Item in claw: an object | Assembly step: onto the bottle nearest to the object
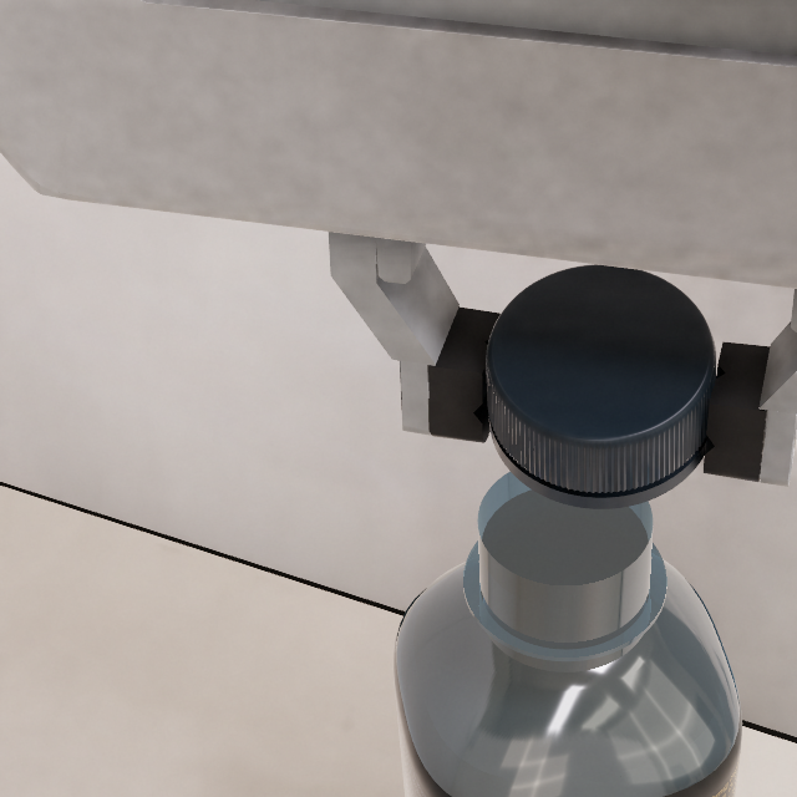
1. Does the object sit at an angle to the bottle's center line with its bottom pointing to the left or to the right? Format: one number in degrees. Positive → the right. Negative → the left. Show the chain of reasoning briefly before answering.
Bottom at (601, 414)
10 mm back along its center line: (600, 380)
If it were straight, that would be at (602, 372)
The difference has a component of 1.2 px to the left
At about 5.91 px/mm, that's 1.2 / 5.91 = 0.2 mm
Its top leans asin(0.2 / 10) = 1° that way, so its bottom points to the right
Answer: 1
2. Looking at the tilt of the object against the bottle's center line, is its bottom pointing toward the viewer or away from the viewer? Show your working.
If it were straight, the object would be seen about 46° from end-on
It's seen about 35° from end-on
Its top leans 46 - 35 = 11° toward the viewer, so its bottom points away from the viewer
Answer: Away
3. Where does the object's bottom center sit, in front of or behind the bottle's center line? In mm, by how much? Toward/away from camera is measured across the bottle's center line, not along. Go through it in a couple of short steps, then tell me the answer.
Bottom at (601, 414), bottle at (565, 519)
Gap along the axis ≈ 31.1 mm
Pushed straight on, it lands at (598, 535)
Its miss has a component of 15.8 px toward the viewer
Scale that way ≈ 3.97 px/mm
Offset = 15.8 / 3.97 = 4.0 mm
Answer: 4.0 mm in front
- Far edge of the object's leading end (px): (601, 326)
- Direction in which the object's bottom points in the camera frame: [0.09, 0.59, 0.80]
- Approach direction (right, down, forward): [0.06, 0.72, 0.69]
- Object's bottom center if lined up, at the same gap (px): (565, 398)
